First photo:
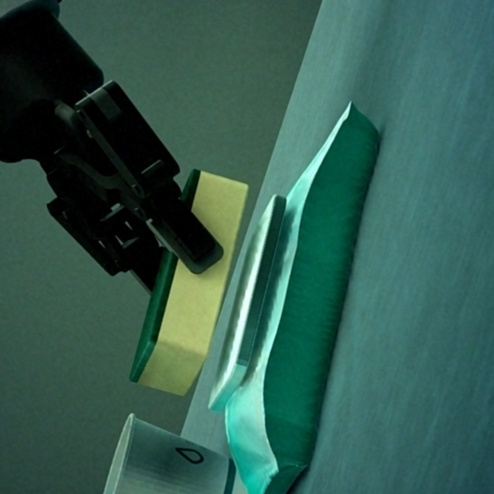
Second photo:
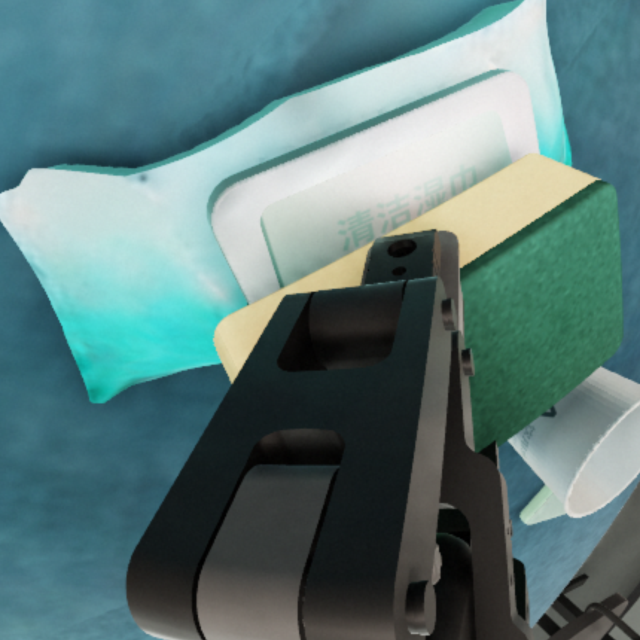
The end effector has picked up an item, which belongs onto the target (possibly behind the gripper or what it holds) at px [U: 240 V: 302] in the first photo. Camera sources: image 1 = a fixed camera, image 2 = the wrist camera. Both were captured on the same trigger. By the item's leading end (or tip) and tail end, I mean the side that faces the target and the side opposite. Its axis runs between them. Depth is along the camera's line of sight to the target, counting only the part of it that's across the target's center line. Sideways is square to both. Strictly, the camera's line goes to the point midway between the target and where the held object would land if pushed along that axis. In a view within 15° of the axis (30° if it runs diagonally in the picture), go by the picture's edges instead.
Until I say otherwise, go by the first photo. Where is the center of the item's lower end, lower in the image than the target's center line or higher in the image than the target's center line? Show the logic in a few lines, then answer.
Leading end at (217, 291), target at (240, 302)
Gap along the axis ≈ 11.0 mm
Pushed straight on, it lands at (237, 296)
Its miss has a component of 4.2 px up in the image
Scale that way ≈ 1.89 px/mm
Offset = 4.2 / 1.89 = 2.2 mm
=> higher
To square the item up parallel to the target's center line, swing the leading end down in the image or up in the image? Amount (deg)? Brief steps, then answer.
Leading end at (217, 291)
30 mm back along its center line: (163, 275)
If it were straight, that would be at (163, 275)
The difference has a component of 0.1 px up in the image
At about 1.88 px/mm, that's 0.1 / 1.88 = 0.1 mm
Its tail end leans asin(0.1 / 30) = 0° that way
=> 0°
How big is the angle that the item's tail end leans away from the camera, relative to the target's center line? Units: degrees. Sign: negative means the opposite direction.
0
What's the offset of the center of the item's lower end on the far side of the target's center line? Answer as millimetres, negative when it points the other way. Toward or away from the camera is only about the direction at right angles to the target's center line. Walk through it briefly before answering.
The first photo: leading end at (217, 291), target at (240, 302)
The second photo: leading end at (416, 320), target at (413, 230)
Let g be the gap along the axis, d the offset away from the first photo's camera, and s the offset downward in the first photo
s ≈ -2.2 mm
In the first photo it looks 13.6 mm out along the axis: 0.99 g + 0.11 d = 13.6
In the second photo it looks 21.2 mm across the axis (down is positive): 0.84 d - 0.55 s = 21.2
Solving: g = 11.1 mm, d = 23.8 mm
=> 23.8
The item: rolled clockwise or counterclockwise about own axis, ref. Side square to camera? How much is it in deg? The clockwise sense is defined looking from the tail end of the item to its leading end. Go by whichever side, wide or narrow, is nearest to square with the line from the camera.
24° counterclockwise
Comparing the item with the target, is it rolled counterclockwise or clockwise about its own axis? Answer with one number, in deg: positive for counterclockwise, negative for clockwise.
2
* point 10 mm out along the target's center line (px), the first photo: (222, 296)
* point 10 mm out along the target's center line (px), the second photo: (432, 243)
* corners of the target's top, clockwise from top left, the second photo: (201, 199), (529, 60), (552, 244), (290, 397)
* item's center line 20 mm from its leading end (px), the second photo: (457, 356)
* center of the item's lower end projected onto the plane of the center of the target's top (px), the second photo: (397, 303)
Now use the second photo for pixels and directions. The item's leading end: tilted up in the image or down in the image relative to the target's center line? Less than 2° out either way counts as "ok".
ok
